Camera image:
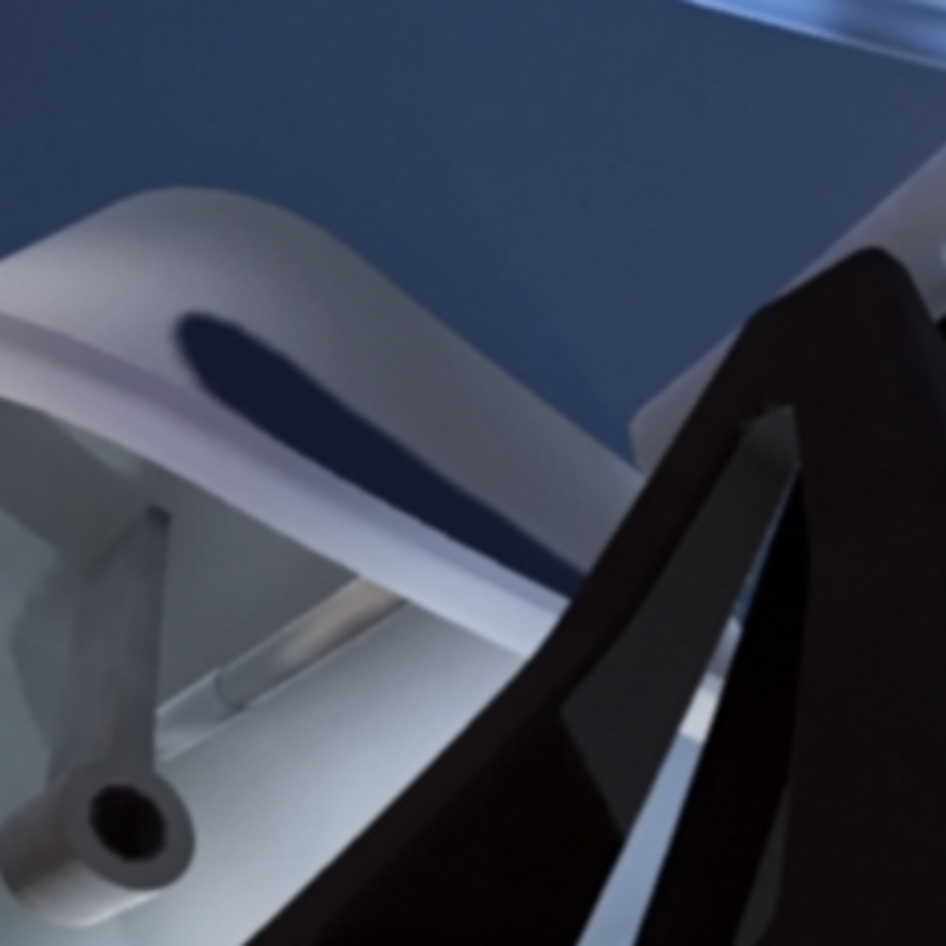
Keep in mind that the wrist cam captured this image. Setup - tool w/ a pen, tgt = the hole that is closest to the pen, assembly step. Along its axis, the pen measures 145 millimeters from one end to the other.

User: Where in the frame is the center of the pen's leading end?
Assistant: (662, 464)
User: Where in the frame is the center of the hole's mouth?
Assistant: (128, 823)
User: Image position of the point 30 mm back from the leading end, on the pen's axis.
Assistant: (905, 265)
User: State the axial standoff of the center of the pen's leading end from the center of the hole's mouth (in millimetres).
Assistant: 129.1 mm
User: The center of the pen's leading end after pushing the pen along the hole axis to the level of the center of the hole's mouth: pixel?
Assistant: (106, 837)
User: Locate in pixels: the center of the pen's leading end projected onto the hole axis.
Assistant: (684, 445)
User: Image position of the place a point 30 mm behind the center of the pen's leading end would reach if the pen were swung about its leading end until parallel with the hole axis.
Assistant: (907, 268)
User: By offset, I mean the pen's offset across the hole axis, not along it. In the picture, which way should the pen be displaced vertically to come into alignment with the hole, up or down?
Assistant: Up
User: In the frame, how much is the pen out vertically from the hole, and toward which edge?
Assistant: 4.6 mm, toward the bottom edge
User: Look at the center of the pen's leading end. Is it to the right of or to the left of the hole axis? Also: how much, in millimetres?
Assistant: Left, 2.0 mm
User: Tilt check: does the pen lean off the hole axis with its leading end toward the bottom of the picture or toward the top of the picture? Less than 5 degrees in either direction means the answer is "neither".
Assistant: neither
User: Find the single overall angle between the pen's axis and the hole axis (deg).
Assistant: 0 degrees
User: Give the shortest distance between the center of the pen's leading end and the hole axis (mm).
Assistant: 5.0 mm
